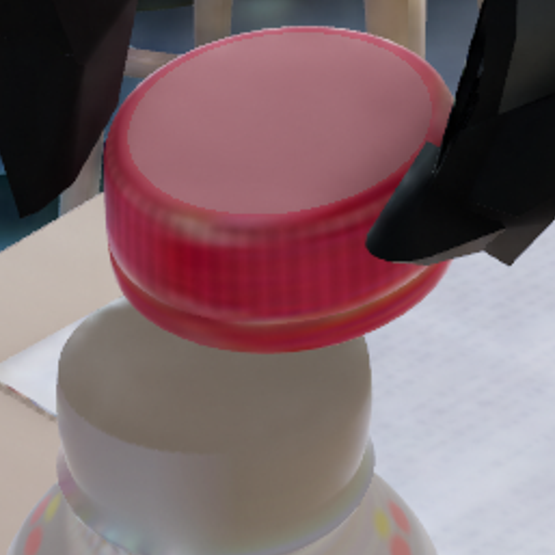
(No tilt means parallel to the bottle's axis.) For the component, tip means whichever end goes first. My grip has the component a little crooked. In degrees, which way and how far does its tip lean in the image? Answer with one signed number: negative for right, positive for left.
-2°

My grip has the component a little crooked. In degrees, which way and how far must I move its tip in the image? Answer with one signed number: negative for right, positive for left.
2°

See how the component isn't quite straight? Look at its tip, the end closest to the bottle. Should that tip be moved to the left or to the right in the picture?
Left

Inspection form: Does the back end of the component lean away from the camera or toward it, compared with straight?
The back end leans 9° toward the camera.

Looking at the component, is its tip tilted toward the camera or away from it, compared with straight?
away

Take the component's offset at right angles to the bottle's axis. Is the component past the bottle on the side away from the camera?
Yes

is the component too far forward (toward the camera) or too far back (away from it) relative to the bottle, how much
too far back, 12.3 mm

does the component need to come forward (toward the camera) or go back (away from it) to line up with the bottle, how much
forward, 12.3 mm

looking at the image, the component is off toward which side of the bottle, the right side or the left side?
the right side
